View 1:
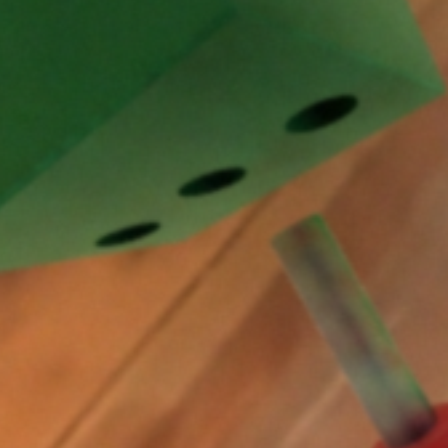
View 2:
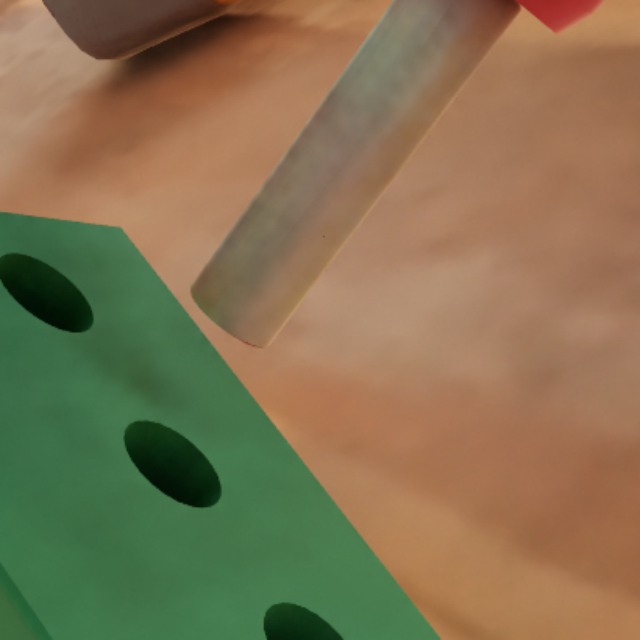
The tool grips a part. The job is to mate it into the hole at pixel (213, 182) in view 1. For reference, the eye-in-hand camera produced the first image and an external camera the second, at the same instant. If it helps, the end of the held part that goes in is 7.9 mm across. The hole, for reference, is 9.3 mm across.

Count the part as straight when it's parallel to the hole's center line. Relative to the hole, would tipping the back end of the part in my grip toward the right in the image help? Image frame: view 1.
No
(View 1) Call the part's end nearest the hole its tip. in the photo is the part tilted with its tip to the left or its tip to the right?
left
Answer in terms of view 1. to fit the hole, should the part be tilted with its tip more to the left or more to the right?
right
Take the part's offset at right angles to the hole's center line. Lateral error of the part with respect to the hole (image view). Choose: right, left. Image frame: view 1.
Right
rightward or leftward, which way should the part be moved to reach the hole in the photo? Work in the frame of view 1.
leftward
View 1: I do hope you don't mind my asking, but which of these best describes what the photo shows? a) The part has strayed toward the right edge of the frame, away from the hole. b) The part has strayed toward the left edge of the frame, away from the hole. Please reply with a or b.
a
